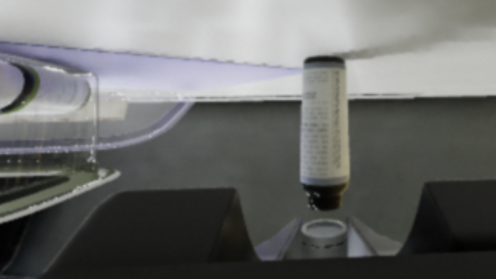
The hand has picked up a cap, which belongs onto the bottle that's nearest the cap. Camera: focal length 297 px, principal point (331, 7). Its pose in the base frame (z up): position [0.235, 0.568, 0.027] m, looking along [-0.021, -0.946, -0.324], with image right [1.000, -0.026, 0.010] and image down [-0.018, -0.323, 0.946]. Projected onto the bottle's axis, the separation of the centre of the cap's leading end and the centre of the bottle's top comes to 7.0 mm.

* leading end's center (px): (324, 227)
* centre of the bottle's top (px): (325, 205)
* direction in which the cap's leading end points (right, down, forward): [-0.01, -0.95, 0.31]
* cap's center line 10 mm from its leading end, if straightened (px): (324, 254)
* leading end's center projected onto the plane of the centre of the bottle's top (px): (324, 209)
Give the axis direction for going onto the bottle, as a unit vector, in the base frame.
[0.00, 0.00, -1.00]
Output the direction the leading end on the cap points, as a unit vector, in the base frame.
[0.00, 0.01, -1.00]
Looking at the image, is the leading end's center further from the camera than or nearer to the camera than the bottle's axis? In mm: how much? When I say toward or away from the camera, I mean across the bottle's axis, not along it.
Unclear from this view: probably between 15.0 mm nearer and 5.0 mm nearer. A closer look or another angle would help.
